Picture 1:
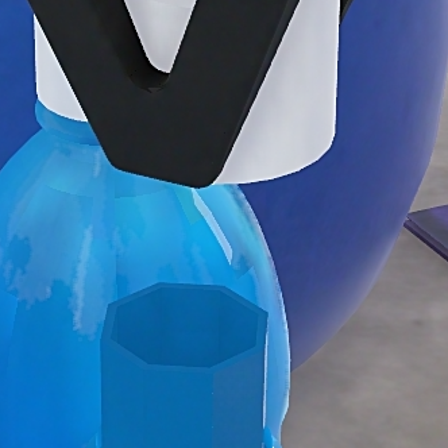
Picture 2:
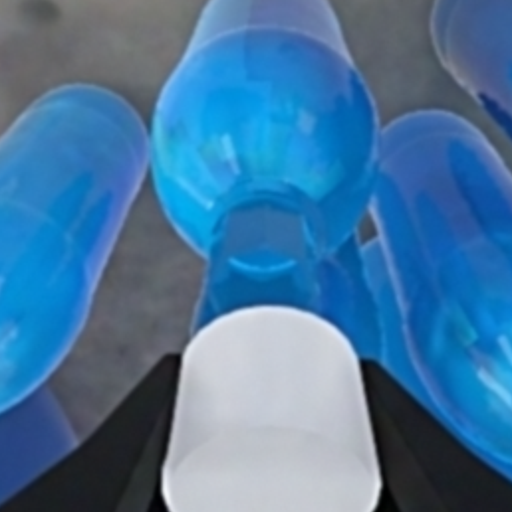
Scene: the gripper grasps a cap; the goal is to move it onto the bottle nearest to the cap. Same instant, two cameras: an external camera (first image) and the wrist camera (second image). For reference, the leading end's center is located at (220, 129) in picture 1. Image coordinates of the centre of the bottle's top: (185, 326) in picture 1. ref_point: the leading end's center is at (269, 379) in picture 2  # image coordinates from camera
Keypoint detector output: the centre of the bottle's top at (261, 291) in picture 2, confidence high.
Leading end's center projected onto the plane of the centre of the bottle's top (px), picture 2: (270, 270)
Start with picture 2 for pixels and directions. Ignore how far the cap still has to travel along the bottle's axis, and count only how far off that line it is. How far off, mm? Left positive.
-2 mm
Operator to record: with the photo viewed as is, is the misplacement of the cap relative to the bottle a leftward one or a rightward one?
Rightward
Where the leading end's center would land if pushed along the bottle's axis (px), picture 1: (216, 341)
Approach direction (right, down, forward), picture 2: [0.02, -0.46, 0.89]
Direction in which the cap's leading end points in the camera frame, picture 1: [0.03, 0.88, 0.47]
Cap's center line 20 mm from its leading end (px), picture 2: (270, 476)
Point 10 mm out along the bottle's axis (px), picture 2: (261, 319)
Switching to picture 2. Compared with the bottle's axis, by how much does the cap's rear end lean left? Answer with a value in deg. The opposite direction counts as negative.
-1
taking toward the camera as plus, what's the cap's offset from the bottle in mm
+6 mm
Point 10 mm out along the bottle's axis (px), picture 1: (185, 267)
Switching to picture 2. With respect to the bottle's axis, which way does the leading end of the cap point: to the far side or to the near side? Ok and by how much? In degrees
0°
